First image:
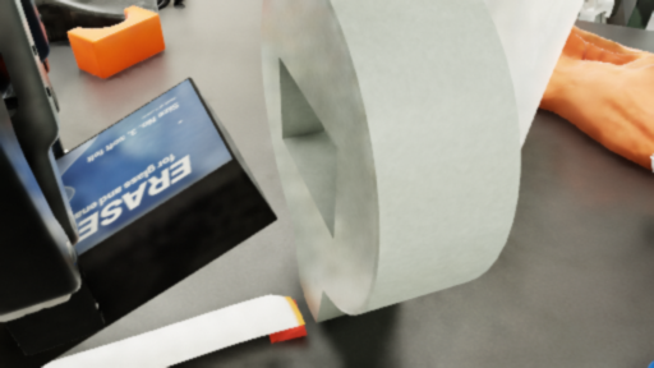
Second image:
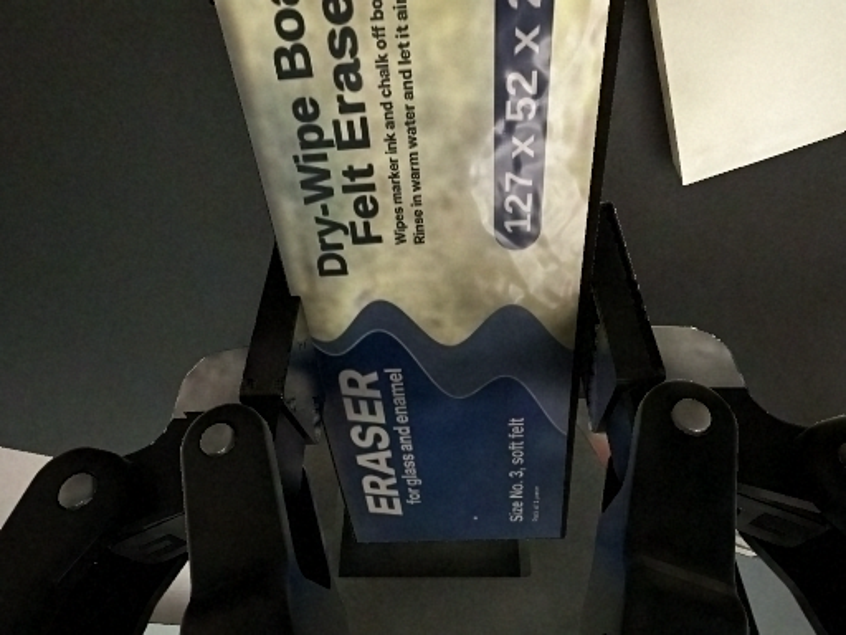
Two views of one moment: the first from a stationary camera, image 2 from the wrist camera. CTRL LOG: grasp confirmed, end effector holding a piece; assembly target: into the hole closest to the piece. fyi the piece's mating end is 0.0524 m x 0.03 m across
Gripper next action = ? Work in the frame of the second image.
Tilt the piece's tail end 5° to the right and 22° toward the bottom of the picture, pivoting on its leading end. Move the piece 6.8 mm to the left. Then guide it straight in.
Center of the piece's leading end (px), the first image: (232, 144)
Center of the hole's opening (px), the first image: (304, 142)
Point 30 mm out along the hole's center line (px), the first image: (213, 160)
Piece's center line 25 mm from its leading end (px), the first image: (166, 184)
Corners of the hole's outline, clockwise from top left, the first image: (278, 54), (337, 148), (334, 241), (282, 138)
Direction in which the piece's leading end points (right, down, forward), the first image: [0.84, -0.53, 0.07]
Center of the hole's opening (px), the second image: (431, 512)
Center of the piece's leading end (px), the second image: (458, 491)
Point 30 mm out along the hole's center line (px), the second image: (433, 483)
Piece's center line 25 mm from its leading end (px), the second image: (453, 425)
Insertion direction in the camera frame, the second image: [-0.01, 0.56, 0.83]
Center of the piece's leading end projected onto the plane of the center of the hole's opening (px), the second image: (453, 512)
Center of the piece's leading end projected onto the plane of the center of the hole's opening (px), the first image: (298, 131)
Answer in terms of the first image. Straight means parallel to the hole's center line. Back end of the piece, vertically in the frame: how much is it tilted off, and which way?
21°, down
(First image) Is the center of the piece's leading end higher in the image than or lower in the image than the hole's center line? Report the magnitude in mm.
4.0 mm higher
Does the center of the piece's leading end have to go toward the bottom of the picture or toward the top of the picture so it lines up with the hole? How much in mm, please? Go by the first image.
4.0 mm down
